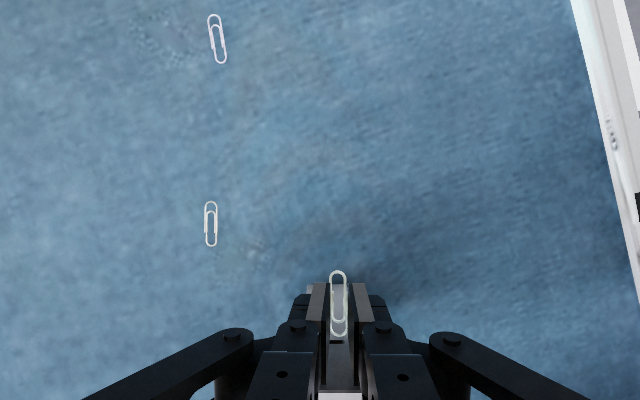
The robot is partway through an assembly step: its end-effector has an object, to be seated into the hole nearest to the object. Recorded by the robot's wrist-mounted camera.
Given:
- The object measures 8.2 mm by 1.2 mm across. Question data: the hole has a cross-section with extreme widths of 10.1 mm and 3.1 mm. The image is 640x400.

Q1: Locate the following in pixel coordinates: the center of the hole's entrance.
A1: [330, 342]
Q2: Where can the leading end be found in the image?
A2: [338, 336]
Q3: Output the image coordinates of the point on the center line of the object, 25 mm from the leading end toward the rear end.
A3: [338, 278]
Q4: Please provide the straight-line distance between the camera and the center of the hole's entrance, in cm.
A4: 16.8 cm
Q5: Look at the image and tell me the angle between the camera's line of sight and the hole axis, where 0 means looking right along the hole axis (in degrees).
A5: 63.6°
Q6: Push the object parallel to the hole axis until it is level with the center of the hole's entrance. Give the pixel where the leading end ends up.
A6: [338, 341]
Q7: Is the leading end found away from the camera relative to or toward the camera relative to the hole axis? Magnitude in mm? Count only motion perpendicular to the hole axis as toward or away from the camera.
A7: Away, 0.1 mm
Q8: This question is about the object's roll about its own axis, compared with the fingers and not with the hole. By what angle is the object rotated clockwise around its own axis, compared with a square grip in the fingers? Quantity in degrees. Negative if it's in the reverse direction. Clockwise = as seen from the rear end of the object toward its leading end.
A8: 6.4
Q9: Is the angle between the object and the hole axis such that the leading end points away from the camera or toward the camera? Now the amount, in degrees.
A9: Away, 1.0°
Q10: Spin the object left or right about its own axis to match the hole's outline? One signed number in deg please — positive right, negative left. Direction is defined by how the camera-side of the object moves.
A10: 7.9
